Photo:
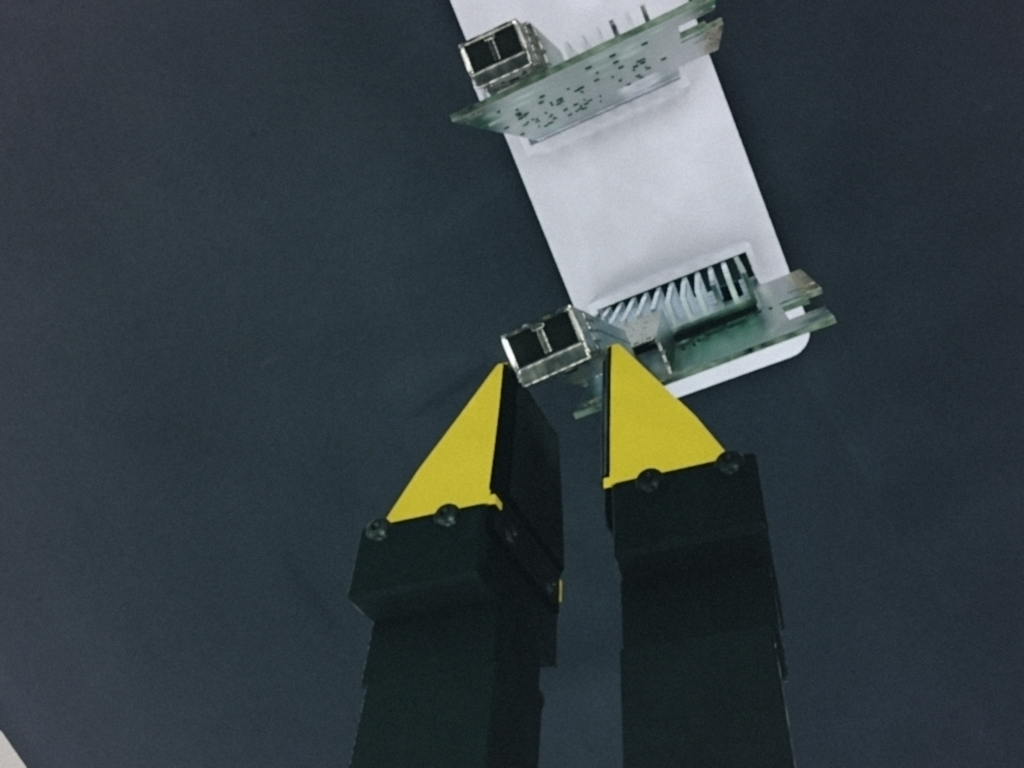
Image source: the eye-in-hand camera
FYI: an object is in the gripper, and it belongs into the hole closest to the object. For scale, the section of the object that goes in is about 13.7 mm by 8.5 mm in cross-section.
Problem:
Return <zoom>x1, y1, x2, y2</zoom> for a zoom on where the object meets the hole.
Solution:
<zoom>490, 290, 690, 490</zoom>
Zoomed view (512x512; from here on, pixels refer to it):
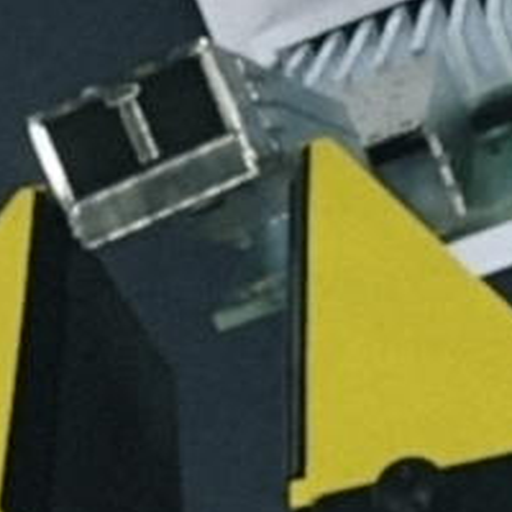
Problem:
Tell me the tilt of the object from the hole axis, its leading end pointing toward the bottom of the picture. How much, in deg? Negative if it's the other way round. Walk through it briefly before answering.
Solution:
Leading end at (294, 175)
50 mm back along its center line: (161, 141)
If it were straight, that would be at (228, 310)
The difference has a component of 162.2 px toward the top of the picture
At about 14.12 px/mm, that's 162.2 / 14.12 = 11.5 mm
Its tail end leans asin(11.5 / 50) = 13° that way, so its leading end points toward the bottom of the picture
So: 13
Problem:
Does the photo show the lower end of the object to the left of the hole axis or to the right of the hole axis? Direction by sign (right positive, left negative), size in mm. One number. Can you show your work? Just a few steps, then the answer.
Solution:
Leading end at (294, 175), hole at (369, 202)
Gap along the axis ≈ 3.7 mm
Pushed straight in, it lands at (298, 168)
Its miss has a component of 71.9 px left
Scale that way ≈ 11.09 px/mm
Offset = 71.9 / 11.09 = 6.5 mm
So: -6.5
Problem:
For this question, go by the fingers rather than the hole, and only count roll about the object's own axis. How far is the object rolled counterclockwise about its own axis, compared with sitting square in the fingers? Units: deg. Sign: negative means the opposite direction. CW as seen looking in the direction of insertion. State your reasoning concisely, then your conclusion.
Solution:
Across its leading end, its midline runs from (276, 132) to (312, 219)
Square in the fingers, that would run from (284, 129) to (304, 222)
So it's rolled about 11° counterclockwise
So: 11
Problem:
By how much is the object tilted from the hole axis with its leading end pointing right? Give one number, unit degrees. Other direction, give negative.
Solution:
6
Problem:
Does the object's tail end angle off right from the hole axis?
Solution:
no
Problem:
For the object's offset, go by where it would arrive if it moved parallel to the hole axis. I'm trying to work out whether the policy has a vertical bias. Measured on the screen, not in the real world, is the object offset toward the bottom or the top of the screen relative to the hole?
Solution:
Top
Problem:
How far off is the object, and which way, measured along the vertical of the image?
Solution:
2.9 mm toward the top
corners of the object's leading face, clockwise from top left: (207, 163), (346, 101), (383, 188), (243, 249)
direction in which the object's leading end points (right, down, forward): [0.28, 0.02, 0.96]
